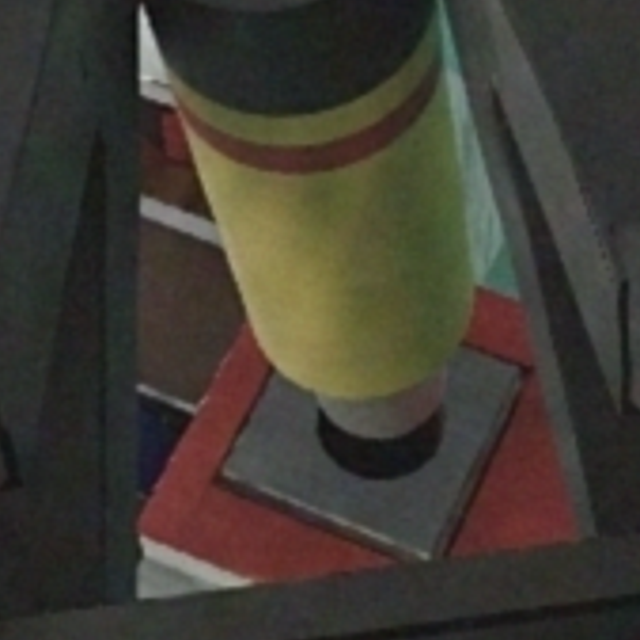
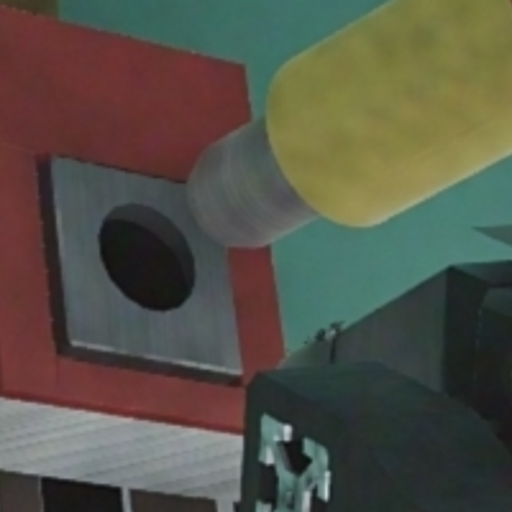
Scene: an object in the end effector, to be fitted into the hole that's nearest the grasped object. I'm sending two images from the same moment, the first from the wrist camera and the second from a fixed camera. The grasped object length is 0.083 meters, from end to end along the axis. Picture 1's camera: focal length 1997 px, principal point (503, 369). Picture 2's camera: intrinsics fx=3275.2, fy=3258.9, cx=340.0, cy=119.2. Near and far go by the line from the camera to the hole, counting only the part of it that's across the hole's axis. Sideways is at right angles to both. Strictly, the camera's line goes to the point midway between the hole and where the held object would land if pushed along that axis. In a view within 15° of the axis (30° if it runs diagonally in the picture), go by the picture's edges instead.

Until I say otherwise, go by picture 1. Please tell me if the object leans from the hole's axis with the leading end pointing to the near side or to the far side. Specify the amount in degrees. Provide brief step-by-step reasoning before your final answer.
If it were straight, the object would be seen about 27° from end-on
It's seen about 26° from end-on
Its back end leans 27 - 26 = 1° to the near side, so its leading end points to the far side
Answer: Far side, 1°
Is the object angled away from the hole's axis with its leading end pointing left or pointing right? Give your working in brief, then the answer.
Leading end at (383, 389)
50 mm back along its center line: (325, 136)
If it were straight, that would be at (372, 125)
The difference has a component of 48.1 px left
At about 11.78 px/mm, that's 48.1 / 11.78 = 4.1 mm
Its back end leans asin(4.1 / 50) = 5° that way, so its leading end points right
Answer: Right
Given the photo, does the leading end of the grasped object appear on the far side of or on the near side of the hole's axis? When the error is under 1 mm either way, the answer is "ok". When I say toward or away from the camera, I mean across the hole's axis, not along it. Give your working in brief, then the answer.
Picture 1: leading end at (383, 389), hole at (380, 421)
Picture 2: leading end at (223, 203), hole at (147, 257)
Let g be the gap along the axis, d the offset away from picture 1's camera, and s the offset to the right in picture 1
s ≈ 0.5 mm
In picture 1 it looks 3.4 mm out along the axis: 0.43 g + 0.9 d = 3.4
In picture 2 it looks 11.4 mm out along the axis: 0.7 g - 0.7 d + 0.14 s = 11.4
Solving: g = 13.5 mm, d = -2.7 mm
Answer: Near side
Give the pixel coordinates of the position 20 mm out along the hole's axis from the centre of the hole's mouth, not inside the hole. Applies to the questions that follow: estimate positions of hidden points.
(377, 338)
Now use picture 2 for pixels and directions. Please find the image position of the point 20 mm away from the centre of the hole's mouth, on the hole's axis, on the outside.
(241, 189)
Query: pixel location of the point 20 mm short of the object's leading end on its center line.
(330, 143)
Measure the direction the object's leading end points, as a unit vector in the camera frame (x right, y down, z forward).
[-0.65, 0.37, 0.66]
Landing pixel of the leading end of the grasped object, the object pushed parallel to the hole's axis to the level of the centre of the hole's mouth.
(160, 248)
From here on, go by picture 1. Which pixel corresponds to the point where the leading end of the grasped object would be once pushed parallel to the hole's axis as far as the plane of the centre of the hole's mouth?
(385, 443)
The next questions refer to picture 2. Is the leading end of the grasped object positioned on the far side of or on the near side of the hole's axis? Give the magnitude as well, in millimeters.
Far side, 2.8 mm
